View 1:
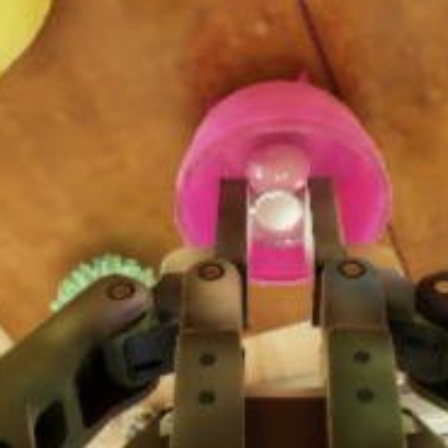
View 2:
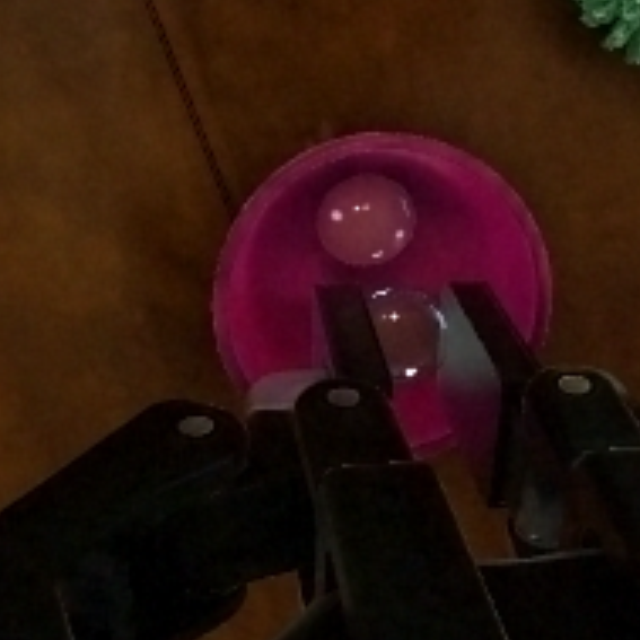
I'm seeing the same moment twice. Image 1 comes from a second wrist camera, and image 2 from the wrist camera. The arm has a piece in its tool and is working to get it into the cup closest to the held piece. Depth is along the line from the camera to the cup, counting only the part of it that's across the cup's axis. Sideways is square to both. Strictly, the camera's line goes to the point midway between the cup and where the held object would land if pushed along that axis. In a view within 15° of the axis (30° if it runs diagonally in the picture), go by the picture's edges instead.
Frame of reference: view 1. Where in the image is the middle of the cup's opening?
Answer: (283, 213)
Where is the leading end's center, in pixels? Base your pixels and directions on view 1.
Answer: (279, 211)
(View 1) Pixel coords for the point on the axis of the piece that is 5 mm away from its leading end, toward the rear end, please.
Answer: (279, 221)
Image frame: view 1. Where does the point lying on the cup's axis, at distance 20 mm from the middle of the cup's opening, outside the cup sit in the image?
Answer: (287, 266)
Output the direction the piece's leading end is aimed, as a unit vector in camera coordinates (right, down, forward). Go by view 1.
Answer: [0.03, -0.53, 0.84]
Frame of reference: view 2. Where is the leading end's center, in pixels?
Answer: (395, 328)
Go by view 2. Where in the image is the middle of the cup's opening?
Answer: (386, 308)
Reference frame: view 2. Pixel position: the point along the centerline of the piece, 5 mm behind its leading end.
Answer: (400, 342)
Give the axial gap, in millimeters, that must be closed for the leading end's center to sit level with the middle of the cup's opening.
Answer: 2.3 mm
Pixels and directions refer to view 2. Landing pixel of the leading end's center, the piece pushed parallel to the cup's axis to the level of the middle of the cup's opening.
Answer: (393, 324)
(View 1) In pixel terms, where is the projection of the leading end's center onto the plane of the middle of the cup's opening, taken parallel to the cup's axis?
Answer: (278, 205)
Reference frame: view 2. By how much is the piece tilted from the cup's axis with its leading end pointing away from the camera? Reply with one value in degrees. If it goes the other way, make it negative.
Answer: -11.9
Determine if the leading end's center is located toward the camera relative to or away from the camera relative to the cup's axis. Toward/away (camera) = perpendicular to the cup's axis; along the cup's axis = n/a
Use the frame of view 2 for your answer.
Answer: Away
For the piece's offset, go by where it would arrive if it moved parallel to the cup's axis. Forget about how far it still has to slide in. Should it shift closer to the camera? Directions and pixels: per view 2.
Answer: Yes
